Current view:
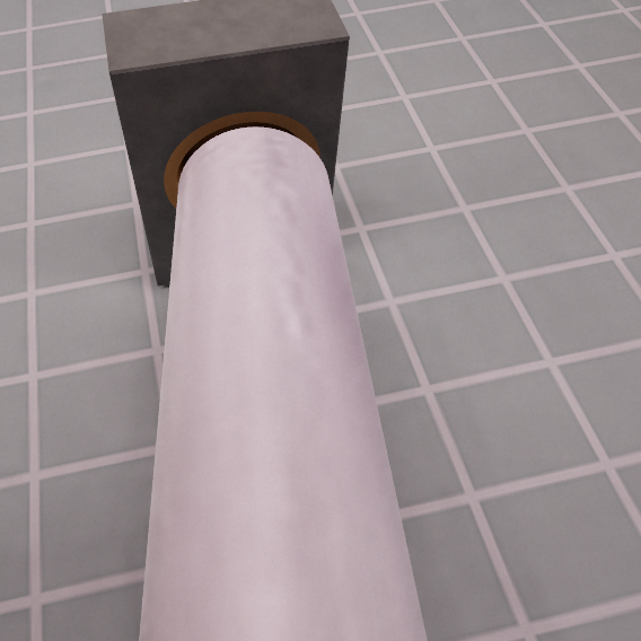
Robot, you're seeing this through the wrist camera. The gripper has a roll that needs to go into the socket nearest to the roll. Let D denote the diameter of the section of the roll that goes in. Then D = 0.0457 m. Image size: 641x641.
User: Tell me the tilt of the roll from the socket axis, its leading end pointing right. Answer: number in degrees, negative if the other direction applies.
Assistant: +7

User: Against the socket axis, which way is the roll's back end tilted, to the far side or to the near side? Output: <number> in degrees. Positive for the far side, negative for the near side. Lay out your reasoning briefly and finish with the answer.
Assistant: Leading end at x=253, y=189
50 mm back along its center line: x=260, y=306
If it were straight, that would be at x=293, y=327
The difference has a component of 23.0 px to the near side
At about 2.05 px/mm, that's 23.0 / 2.05 = 11.2 mm
Its back end leans asin(11.2 / 50) = 13° that way, so its leading end points to the far side
Answer: -13

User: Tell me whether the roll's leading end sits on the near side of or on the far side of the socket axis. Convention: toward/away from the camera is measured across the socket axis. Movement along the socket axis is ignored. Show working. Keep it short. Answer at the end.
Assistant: Leading end at x=253, y=189, socket at x=243, y=174
Gap along the axis ≈ 24.1 mm
Pushed straight in, it lands at x=238, y=137
Its miss has a component of 36.7 px to the near side
Scale that way ≈ 2.12 px/mm
Offset = 36.7 / 2.12 = 17.3 mm
Answer: near side

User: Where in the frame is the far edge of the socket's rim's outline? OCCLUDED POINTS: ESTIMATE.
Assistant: x=255, y=215

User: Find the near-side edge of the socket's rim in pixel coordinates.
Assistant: x=229, y=125

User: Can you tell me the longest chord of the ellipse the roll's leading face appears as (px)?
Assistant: 148

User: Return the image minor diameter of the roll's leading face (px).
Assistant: 121

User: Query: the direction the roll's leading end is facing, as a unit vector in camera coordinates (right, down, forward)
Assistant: [-0.03, -0.64, 0.77]
